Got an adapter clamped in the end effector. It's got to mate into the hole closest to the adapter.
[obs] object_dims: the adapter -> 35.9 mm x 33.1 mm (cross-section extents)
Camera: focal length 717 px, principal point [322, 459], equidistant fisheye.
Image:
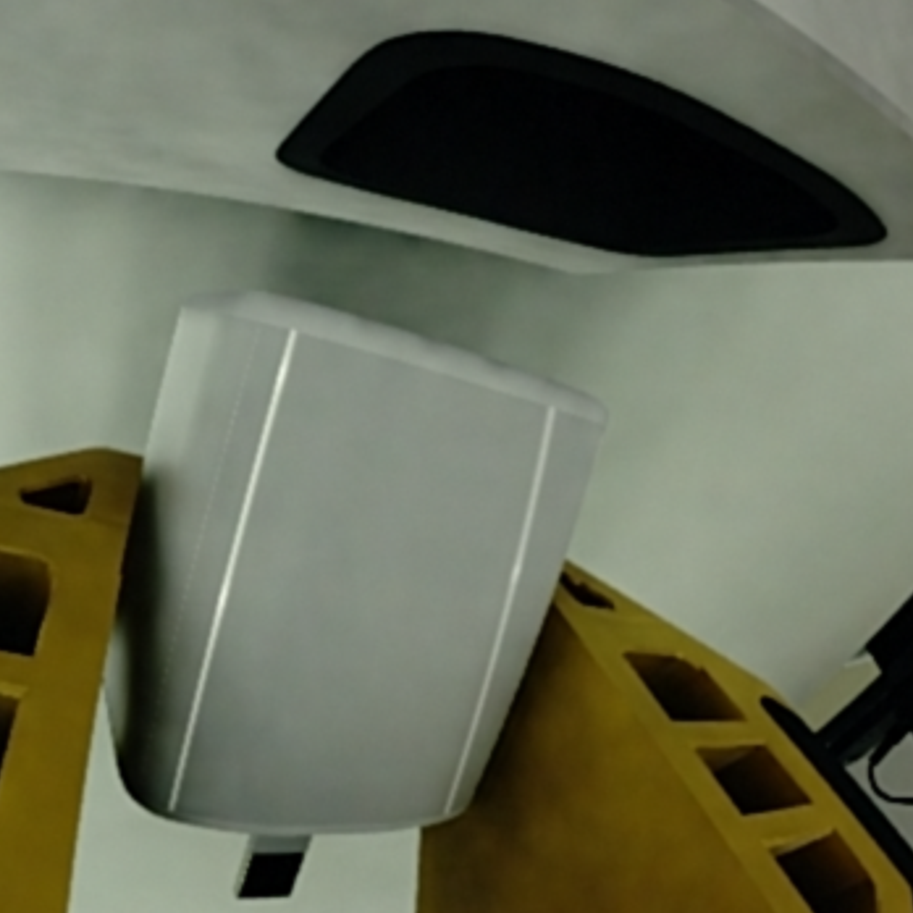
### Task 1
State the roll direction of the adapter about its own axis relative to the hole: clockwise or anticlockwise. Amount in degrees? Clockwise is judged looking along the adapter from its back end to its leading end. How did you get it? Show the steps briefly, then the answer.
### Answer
Across its leading end, its midline runs from [206, 283] to [537, 384]
Matched to the hole, that would run from [204, 284] to [545, 386]
So it's rolled about 5° clockwise
So: clockwise, 5 deg

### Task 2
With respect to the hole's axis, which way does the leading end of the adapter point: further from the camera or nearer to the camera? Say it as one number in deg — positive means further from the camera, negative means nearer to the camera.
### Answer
2

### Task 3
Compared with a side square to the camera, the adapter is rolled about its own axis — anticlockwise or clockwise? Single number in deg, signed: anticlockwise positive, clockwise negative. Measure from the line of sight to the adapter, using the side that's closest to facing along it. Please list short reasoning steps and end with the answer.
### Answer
Across its leading end, its midline runs from [206, 283] to [537, 384]
Square to the camera, that would run from [209, 289] to [571, 390]
So it's rolled about 25° clockwise
So: -25

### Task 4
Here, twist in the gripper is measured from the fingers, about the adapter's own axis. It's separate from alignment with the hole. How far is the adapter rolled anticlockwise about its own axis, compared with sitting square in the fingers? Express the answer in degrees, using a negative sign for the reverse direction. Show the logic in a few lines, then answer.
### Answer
Across its leading end, its midline runs from [206, 283] to [537, 384]
Square in the fingers, that would run from [203, 284] to [547, 386]
So it's rolled about 6° clockwise
So: -6

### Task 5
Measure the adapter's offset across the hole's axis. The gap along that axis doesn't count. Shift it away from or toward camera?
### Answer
Toward

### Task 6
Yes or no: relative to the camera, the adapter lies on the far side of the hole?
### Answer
Yes

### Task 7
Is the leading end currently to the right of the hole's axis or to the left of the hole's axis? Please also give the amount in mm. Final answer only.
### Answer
left, 14.5 mm

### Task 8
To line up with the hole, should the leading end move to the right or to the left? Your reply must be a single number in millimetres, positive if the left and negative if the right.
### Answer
-14.5

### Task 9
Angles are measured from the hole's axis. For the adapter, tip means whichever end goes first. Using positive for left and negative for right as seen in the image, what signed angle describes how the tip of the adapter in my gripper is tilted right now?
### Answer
-7°
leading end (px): [391, 336]
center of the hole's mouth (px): [573, 183]
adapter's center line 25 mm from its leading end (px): [319, 588]
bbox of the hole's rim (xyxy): [323, 68, 834, 247]
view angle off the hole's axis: 74 deg
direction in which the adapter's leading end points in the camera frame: [0.26, -0.95, -0.14]
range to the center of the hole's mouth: 6.5 cm
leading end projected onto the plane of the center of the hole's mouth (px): [414, 172]
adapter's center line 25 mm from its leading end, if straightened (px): [351, 594]
